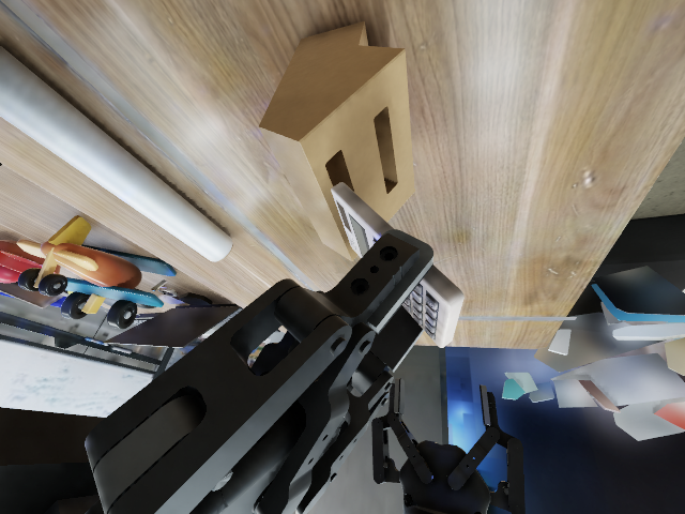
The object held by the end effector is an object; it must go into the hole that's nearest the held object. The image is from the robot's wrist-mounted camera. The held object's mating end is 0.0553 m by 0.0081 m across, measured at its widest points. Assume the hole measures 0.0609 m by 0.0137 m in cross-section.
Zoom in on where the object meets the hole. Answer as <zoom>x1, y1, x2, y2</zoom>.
<zoom>190, 10, 520, 340</zoom>
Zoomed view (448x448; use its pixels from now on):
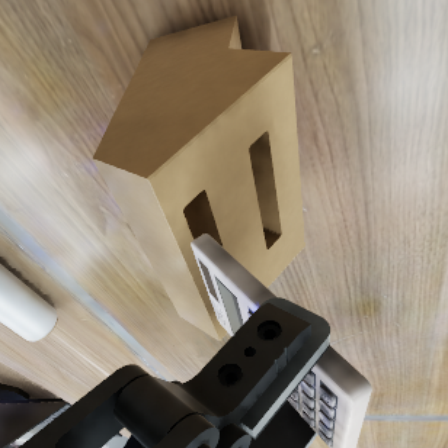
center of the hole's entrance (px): (212, 253)
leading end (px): (212, 281)
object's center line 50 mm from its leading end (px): (282, 356)
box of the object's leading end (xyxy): [188, 230, 230, 321]
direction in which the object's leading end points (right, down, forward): [-0.51, -0.64, 0.58]
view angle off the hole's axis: 53°
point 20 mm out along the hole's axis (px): (246, 269)
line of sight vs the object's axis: 49°
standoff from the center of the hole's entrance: 8.5 mm
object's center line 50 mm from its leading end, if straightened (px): (308, 332)
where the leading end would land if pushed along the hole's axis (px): (198, 274)
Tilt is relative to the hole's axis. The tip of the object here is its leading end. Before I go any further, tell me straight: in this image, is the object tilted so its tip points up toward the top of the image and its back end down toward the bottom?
Yes
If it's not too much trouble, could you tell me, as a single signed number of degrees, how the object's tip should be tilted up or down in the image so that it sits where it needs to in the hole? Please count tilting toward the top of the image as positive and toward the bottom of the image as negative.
-14°
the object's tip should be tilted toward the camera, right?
yes
